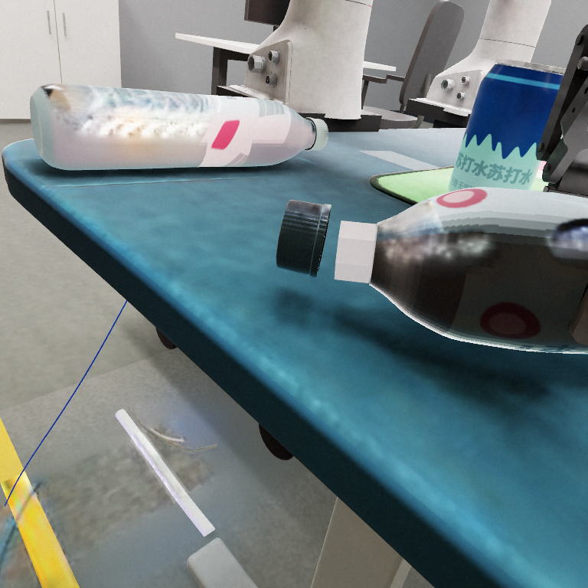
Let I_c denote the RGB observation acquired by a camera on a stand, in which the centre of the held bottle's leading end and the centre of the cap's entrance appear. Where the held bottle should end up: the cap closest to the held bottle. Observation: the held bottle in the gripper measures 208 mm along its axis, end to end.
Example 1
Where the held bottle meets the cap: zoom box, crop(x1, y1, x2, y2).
crop(250, 80, 550, 380)
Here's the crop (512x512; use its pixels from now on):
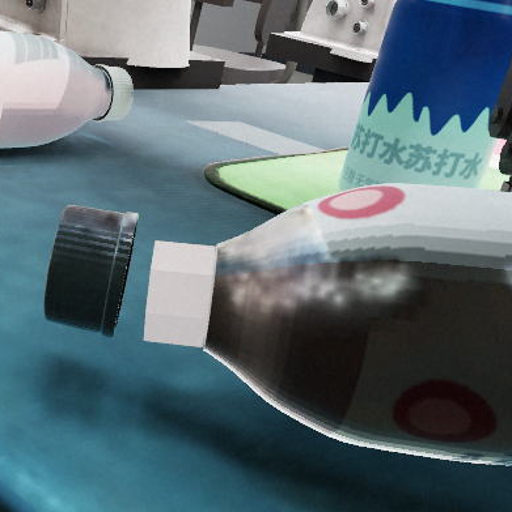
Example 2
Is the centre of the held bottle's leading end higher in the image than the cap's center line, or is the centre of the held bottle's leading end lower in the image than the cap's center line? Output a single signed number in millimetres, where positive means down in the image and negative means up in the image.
2
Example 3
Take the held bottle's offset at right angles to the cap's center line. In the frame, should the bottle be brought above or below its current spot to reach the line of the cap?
Above
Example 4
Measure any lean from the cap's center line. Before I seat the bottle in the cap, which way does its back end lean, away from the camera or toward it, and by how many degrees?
Toward the camera, by 3 degrees.
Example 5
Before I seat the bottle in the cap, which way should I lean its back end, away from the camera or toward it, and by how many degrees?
Away from the camera, by 3 degrees.
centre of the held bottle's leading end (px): (150, 290)
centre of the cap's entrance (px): (125, 276)
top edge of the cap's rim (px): (136, 220)
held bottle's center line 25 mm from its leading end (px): (245, 301)
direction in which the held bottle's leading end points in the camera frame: [-0.98, -0.12, 0.12]
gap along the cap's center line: 7 mm
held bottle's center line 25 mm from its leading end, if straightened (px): (243, 309)
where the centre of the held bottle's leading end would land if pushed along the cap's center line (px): (124, 285)
